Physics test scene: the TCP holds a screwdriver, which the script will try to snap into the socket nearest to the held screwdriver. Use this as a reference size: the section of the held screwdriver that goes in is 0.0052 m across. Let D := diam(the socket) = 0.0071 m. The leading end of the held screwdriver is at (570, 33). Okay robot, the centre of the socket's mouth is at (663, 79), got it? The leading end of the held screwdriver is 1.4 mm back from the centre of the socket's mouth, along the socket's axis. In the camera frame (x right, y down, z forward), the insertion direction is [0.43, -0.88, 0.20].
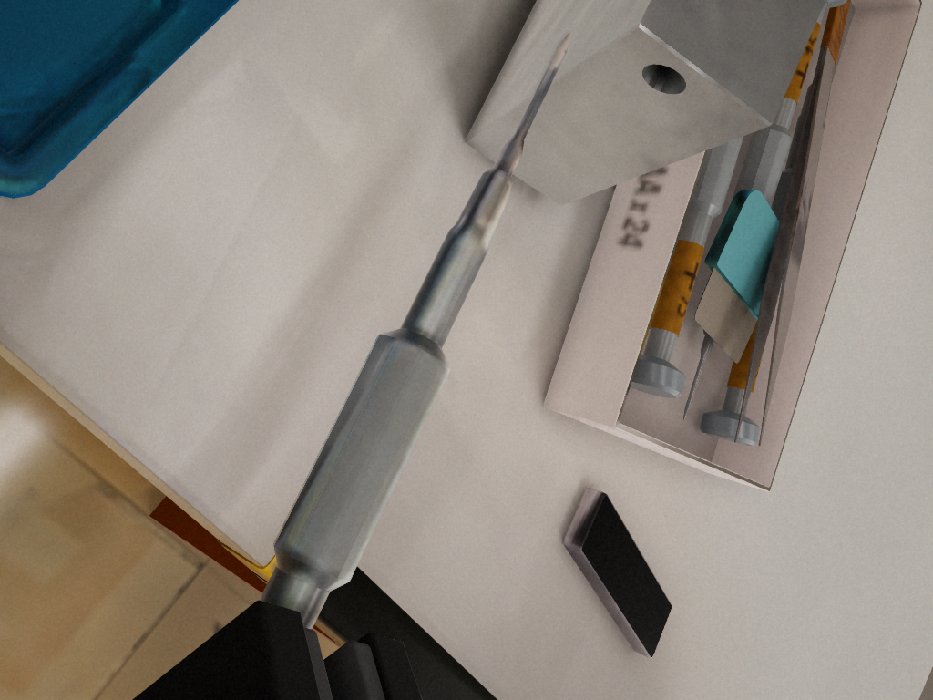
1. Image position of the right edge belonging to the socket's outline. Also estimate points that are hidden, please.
(685, 89)
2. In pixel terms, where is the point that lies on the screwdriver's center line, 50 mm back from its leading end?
(428, 323)
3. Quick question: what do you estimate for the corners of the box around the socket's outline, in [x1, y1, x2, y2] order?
[642, 64, 686, 94]
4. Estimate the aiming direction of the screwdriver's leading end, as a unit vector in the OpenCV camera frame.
[0.42, -0.89, 0.20]
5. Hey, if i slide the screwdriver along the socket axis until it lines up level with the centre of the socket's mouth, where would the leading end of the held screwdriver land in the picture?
(573, 26)
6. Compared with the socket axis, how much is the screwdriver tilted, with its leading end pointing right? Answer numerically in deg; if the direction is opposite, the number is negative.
0
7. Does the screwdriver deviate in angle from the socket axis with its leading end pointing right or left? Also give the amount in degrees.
0°
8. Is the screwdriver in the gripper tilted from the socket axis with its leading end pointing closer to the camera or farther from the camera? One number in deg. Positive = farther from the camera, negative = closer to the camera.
0
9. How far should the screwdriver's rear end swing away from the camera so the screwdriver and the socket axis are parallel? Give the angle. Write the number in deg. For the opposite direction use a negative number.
0
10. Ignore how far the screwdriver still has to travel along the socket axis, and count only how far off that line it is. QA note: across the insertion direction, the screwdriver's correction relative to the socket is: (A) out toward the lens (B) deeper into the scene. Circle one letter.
B
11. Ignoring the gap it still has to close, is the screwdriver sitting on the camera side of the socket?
Yes
